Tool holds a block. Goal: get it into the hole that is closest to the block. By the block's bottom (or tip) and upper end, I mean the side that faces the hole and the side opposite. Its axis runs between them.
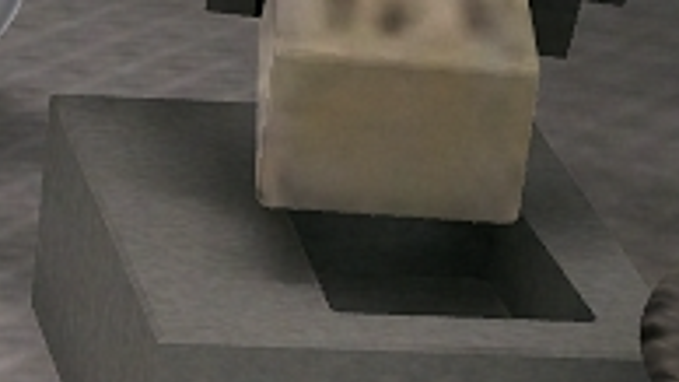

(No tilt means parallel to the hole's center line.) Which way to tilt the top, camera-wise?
Away from the camera.
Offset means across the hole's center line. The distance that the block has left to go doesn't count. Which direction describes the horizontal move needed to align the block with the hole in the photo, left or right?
Right
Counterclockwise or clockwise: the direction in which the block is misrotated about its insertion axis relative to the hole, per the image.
clockwise
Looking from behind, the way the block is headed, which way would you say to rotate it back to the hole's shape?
Counterclockwise.
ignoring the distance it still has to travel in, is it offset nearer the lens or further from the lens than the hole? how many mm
further from the lens, 4.1 mm
